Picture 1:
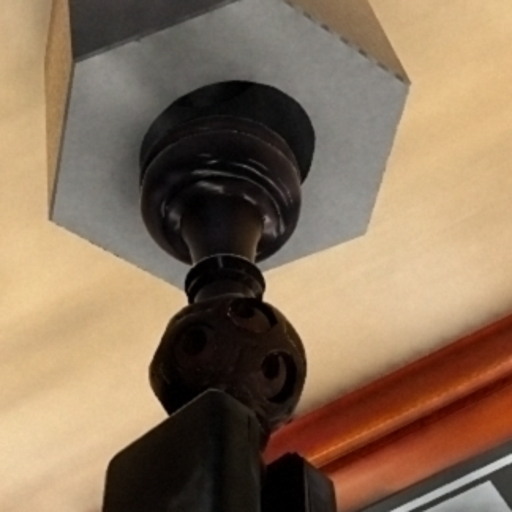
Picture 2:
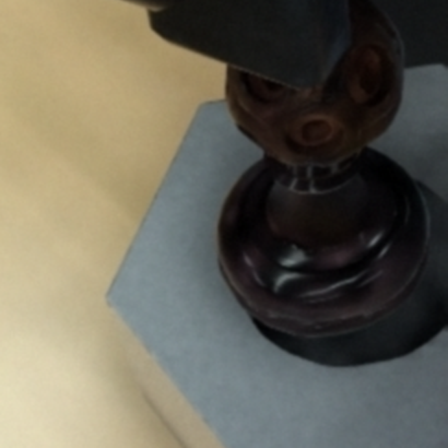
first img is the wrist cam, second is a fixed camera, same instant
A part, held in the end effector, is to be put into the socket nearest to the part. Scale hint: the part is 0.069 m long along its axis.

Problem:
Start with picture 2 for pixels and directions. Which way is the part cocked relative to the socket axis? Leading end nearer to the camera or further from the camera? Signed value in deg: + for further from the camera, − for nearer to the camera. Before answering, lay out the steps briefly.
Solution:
If it were straight, the part would be seen about 23° from end-on
It's seen about 30° from end-on
Its back end leans 30 - 23 = 7° further from the camera, so its leading end points nearer to the camera
So: -7
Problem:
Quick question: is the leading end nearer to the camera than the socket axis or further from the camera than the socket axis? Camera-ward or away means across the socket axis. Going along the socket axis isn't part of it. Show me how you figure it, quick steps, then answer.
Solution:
Picture 2: leading end at [321, 253], socket at [348, 263]
Picture 1: leading end at [219, 176], socket at [228, 154]
Let g be the gap along the axis, d the offset away from picture 2's camera, and s the offset to the right in picture 2
s ≈ -3.5 mm
In picture 2 it looks 1.5 mm out along the axis: 0.38 g + 0.93 d + 0.02 s = 1.5
In picture 1 it looks 3.3 mm out along the axis: 0.64 g - 0.37 d - 0.67 s = 3.3
Solving: g = 2.0 mm, d = 0.9 mm
So: further
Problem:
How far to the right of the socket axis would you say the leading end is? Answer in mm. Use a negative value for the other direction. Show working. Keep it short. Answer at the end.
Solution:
Leading end at [321, 253], socket at [348, 263]
Gap along the axis ≈ 1.9 mm
Pushed straight in, it lands at [321, 258]
Its miss has a component of 26.3 px to the left
Scale that way ≈ 7.44 px/mm
Offset = 26.3 / 7.44 = 3.5 mm
So: -3.5
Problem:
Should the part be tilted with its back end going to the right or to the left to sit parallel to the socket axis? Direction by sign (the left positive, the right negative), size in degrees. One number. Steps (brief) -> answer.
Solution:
Leading end at [321, 253]
30 mm back along its center line: [311, 136]
If it were straight, that would be at [318, 162]
The difference has a component of 6.3 px to the left
At about 8.41 px/mm, that's 6.3 / 8.41 = 0.7 mm
Its back end leans asin(0.7 / 30) = 1° that way, so its leading end points to the right
So: -1
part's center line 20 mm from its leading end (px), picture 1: [222, 256]
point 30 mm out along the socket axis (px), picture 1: [259, 278]
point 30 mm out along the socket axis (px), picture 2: [348, 173]
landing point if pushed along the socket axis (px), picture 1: [218, 169]
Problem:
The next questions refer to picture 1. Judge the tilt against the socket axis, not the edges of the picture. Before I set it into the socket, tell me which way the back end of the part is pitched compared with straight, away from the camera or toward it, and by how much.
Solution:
Toward the camera by 2°
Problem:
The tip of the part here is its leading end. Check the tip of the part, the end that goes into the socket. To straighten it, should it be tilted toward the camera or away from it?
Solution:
Toward the camera
